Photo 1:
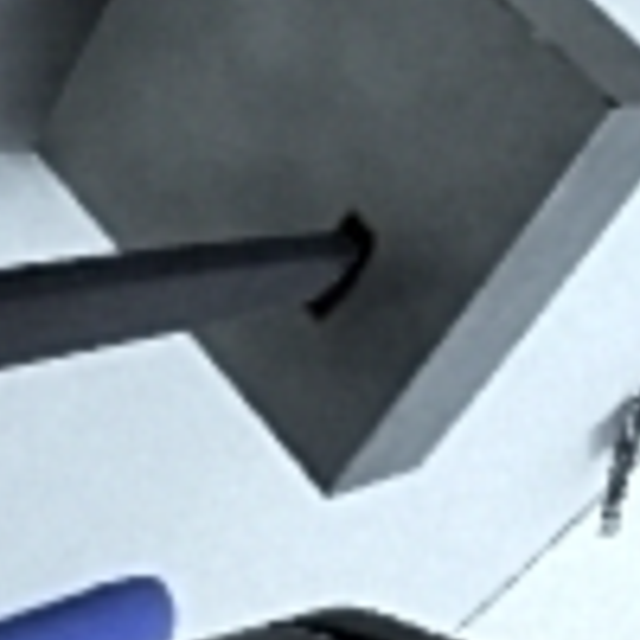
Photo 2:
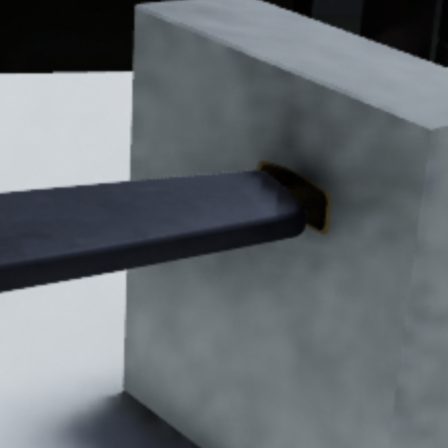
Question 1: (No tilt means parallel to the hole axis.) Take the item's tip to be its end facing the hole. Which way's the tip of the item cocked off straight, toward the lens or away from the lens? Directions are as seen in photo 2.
Toward
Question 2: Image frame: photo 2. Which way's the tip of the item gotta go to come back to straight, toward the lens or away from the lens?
Away
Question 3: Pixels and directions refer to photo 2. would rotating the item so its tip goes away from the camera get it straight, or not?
yes
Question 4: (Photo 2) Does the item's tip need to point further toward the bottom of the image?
No
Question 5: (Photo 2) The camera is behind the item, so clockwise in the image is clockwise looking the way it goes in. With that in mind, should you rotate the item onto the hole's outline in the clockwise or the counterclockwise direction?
Rotate it in the counterclockwise direction.
